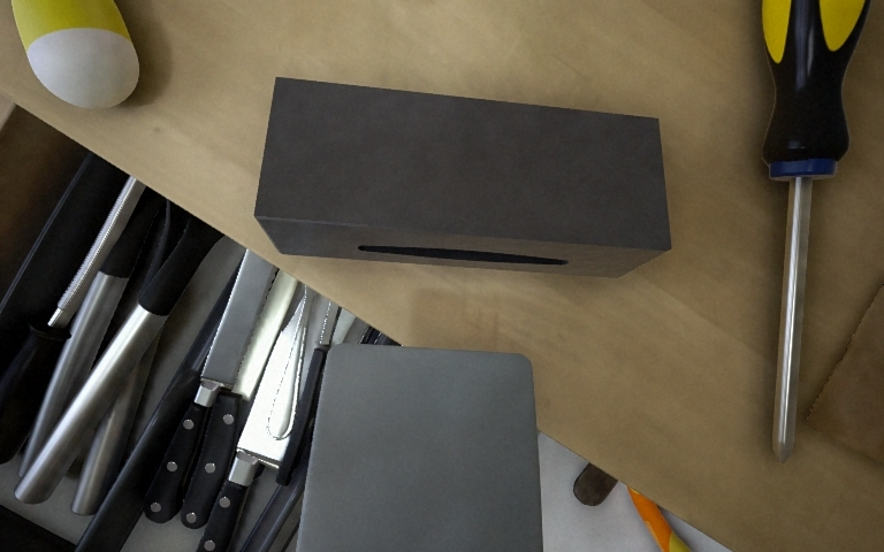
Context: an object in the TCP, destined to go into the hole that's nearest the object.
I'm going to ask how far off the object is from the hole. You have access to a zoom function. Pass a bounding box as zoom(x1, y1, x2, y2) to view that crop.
zoom(120, 2, 670, 552)
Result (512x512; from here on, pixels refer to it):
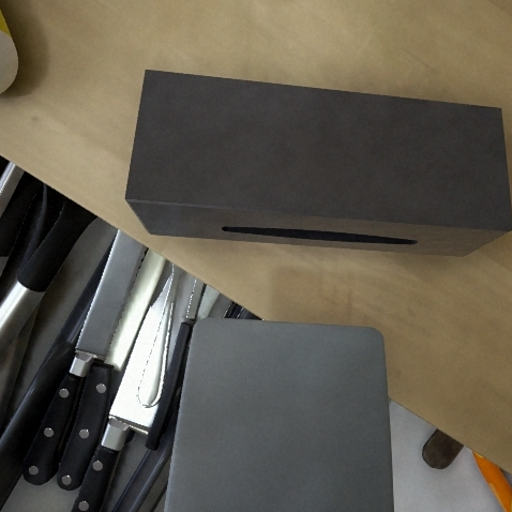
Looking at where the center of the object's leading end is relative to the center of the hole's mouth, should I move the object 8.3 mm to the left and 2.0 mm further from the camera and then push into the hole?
Not yet. That move goes the wrong way. Swing the object's tail end 4 degrees further from the camera, pivoting on its leading end. Shift the object 8.3 mm to the right and 2.0 mm further from the camera. Then push it straight in.
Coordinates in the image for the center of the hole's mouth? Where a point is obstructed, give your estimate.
(321, 235)
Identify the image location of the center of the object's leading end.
(290, 321)
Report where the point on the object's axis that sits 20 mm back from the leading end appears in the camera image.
(287, 395)
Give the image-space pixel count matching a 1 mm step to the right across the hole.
3.3
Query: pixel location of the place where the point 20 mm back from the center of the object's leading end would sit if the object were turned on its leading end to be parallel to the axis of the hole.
(287, 395)
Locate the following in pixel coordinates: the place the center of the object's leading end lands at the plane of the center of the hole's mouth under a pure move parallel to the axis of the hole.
(294, 232)
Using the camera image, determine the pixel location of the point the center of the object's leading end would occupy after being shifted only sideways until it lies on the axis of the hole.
(319, 323)
